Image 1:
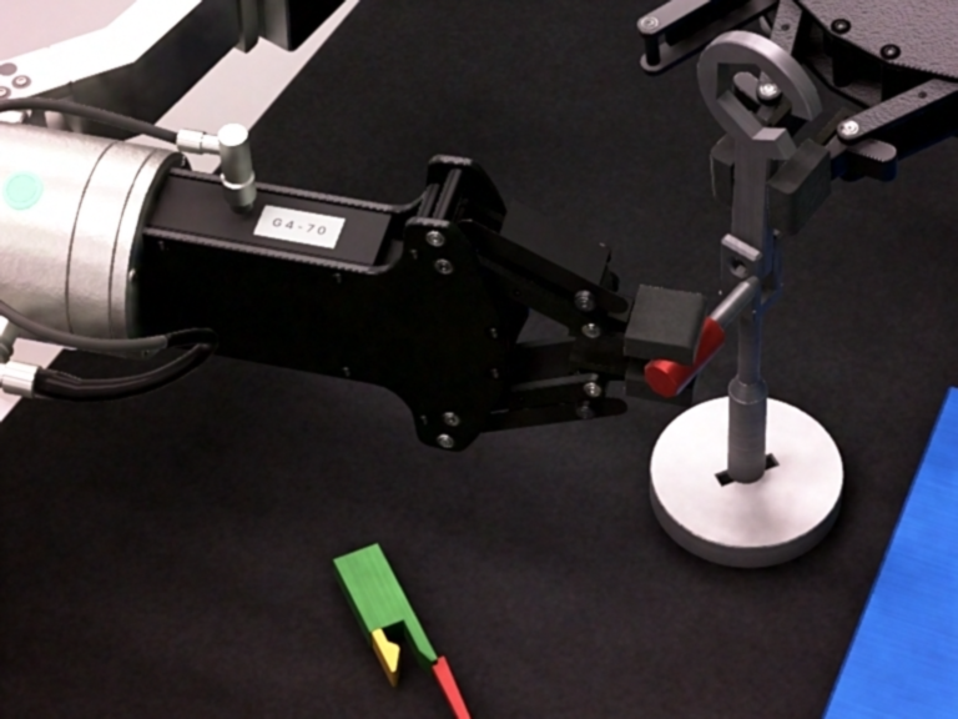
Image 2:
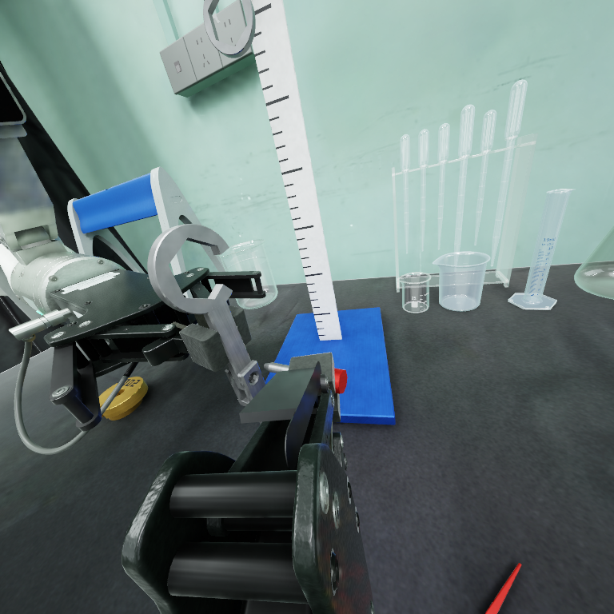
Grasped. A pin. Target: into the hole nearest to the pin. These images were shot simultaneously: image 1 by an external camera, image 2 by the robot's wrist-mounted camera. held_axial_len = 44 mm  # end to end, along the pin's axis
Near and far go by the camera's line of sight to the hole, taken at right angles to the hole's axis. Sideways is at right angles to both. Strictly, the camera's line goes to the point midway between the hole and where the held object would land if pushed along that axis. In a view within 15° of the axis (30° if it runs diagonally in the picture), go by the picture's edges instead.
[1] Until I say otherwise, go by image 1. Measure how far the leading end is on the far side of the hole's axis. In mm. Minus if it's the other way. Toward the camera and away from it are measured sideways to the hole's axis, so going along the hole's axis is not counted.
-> -5.2
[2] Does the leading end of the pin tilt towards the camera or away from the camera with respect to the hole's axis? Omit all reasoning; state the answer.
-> away
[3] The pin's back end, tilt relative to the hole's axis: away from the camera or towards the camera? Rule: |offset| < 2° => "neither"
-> towards
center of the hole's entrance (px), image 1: [737, 266]
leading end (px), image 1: [756, 279]
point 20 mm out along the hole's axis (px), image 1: [690, 312]
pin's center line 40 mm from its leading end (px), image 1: [668, 373]
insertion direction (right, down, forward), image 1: [0.65, -0.61, 0.45]
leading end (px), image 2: [265, 365]
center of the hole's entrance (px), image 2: [253, 377]
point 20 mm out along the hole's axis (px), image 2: [285, 388]
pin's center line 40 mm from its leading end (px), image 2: [335, 380]
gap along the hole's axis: 2.0 mm
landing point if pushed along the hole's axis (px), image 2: [262, 365]
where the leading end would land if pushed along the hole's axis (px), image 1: [760, 275]
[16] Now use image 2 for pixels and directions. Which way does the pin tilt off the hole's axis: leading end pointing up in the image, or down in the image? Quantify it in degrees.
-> down, 4°
